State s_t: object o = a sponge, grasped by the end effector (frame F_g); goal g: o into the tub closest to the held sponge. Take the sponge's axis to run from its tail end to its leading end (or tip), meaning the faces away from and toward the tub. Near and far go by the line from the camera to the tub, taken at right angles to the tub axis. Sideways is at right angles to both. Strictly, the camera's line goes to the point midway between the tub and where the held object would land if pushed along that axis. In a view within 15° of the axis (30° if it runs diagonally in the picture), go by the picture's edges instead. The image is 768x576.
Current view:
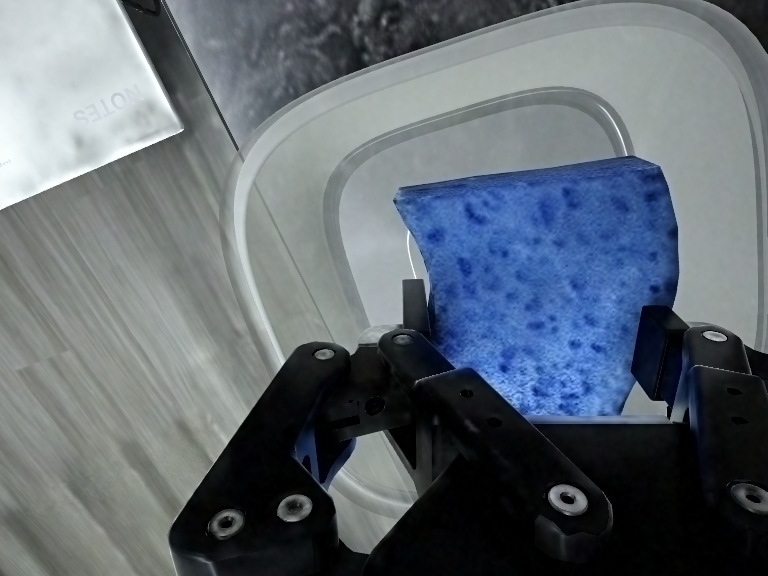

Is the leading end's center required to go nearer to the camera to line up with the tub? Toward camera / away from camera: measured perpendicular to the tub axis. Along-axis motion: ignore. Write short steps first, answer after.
Leading end at (516, 339), tub at (507, 314)
Gap along the axis ≈ 4.1 mm
Pushed straight in, it lands at (514, 333)
Its miss has a component of 20.7 px further from the camera
Scale that way ≈ 2.56 px/mm
Offset = 20.7 / 2.56 = 8.1 mm
Answer: Yes
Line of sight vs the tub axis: 28 deg
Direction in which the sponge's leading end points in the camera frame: [0.06, -0.40, 0.91]
